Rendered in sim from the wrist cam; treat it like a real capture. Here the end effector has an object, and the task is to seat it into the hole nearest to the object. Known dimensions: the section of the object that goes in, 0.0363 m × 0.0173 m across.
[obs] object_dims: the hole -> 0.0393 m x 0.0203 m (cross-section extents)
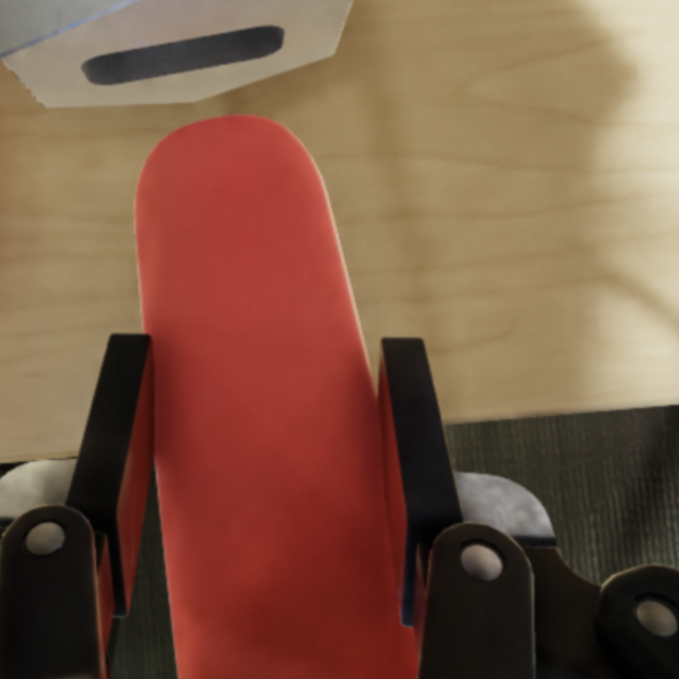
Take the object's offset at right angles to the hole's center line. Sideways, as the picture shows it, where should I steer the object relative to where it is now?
Further left

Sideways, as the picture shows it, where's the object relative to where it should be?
Too far right

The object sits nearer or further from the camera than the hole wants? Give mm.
Further, 3 mm.

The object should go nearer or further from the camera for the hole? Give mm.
Nearer, 3 mm.

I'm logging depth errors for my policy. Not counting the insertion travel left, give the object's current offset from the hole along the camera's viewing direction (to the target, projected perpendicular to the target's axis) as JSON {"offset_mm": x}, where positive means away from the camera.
{"offset_mm": 3}
